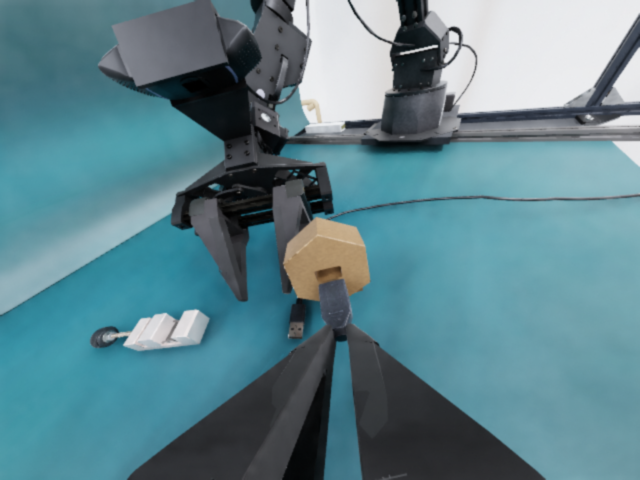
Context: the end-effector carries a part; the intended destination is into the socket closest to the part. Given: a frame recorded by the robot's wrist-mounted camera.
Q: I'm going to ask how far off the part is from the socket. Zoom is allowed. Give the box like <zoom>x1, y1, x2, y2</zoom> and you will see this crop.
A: <zoom>260, 250, 390, 380</zoom>
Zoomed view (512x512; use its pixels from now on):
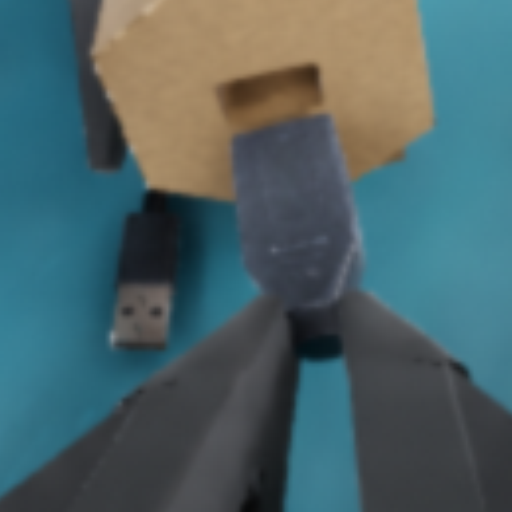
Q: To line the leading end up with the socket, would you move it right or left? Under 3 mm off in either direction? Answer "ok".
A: ok
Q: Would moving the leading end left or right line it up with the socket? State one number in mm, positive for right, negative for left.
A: -1.4
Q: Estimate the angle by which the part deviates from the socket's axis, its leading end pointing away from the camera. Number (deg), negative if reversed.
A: -9
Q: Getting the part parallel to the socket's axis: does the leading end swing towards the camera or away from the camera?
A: away
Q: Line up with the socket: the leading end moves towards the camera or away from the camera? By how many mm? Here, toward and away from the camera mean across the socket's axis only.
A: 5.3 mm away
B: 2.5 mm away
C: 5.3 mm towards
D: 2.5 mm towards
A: D
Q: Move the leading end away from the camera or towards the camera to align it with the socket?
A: towards
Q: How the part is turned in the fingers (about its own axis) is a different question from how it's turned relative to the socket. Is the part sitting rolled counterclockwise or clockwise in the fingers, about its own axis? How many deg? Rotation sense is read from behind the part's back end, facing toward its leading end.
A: 0 deg
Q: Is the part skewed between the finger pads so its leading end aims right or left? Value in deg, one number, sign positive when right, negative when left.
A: -5
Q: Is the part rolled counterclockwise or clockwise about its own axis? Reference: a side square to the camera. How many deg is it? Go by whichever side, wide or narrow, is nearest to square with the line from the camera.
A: counterclockwise, 6 deg
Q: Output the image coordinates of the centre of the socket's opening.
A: (270, 94)
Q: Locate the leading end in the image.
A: (284, 137)
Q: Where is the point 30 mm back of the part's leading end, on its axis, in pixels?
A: (315, 315)
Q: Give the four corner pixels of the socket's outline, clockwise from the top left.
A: (212, 84), (317, 61), (327, 105), (226, 127)
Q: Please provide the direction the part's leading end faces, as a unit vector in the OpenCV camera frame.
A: [-0.09, -0.62, 0.78]
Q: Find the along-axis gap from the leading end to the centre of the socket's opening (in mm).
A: 8.3 mm
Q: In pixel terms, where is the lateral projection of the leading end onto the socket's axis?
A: (275, 127)
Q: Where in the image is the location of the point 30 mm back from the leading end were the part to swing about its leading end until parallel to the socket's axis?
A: (307, 296)
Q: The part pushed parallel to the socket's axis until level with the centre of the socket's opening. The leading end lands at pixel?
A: (279, 104)
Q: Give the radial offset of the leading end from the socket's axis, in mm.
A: 2.8 mm
